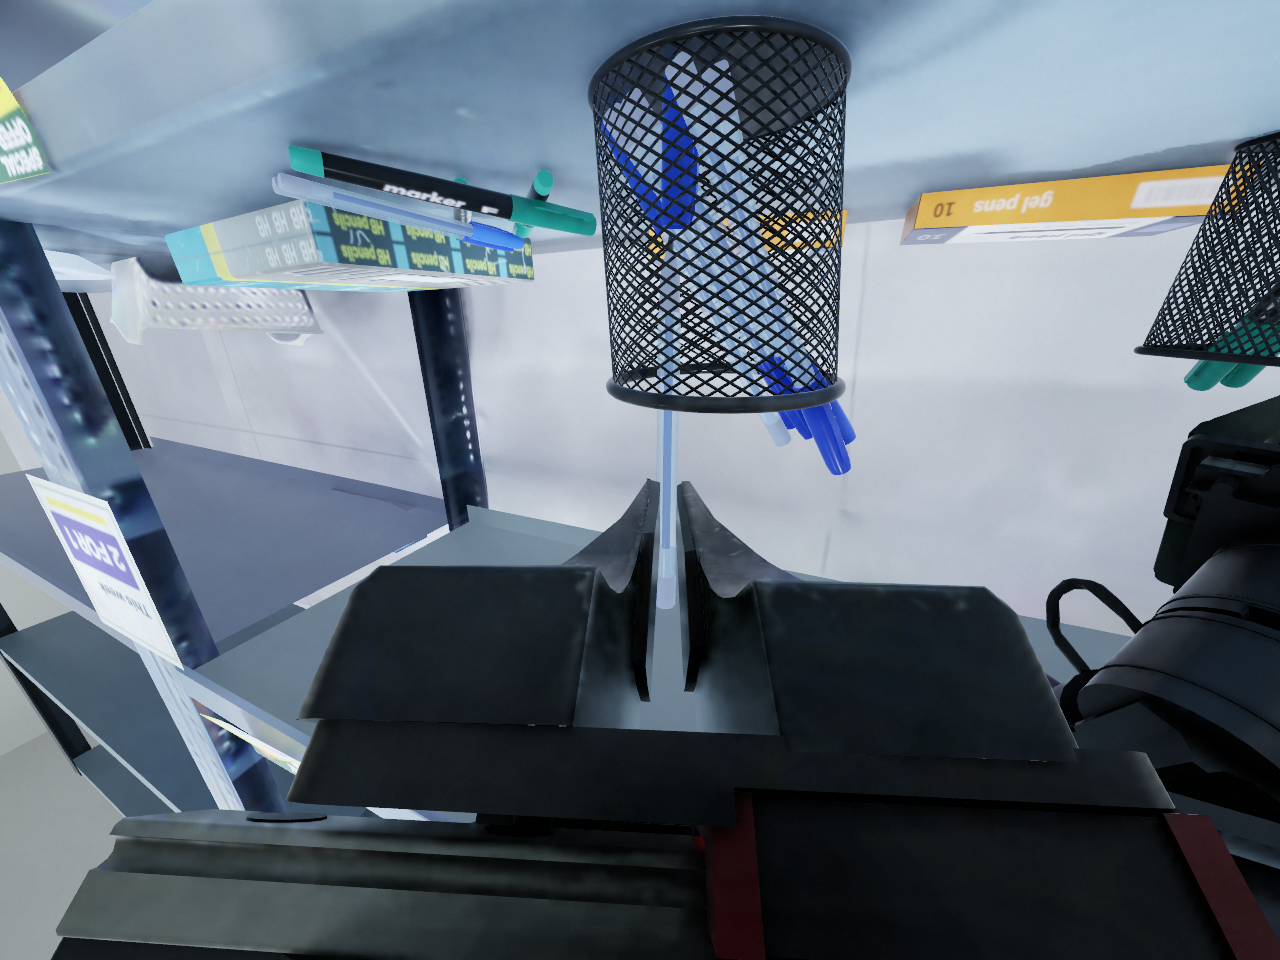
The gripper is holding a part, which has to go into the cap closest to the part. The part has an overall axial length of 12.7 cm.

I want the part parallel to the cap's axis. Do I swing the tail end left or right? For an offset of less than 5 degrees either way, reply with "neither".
neither
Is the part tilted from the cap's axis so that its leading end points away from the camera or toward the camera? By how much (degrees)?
Away, 12 degrees
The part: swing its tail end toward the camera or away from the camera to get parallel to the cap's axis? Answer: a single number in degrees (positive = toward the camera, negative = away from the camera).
-12
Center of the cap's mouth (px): (676, 227)
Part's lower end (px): (670, 232)
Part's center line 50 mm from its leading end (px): (668, 391)
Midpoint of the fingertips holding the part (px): (666, 478)
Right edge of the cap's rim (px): (688, 226)
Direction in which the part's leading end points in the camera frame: [0.00, -0.99, -0.17]
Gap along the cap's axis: 1.4 mm
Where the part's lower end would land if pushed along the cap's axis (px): (670, 227)
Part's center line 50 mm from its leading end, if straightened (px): (670, 389)
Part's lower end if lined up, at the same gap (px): (676, 231)
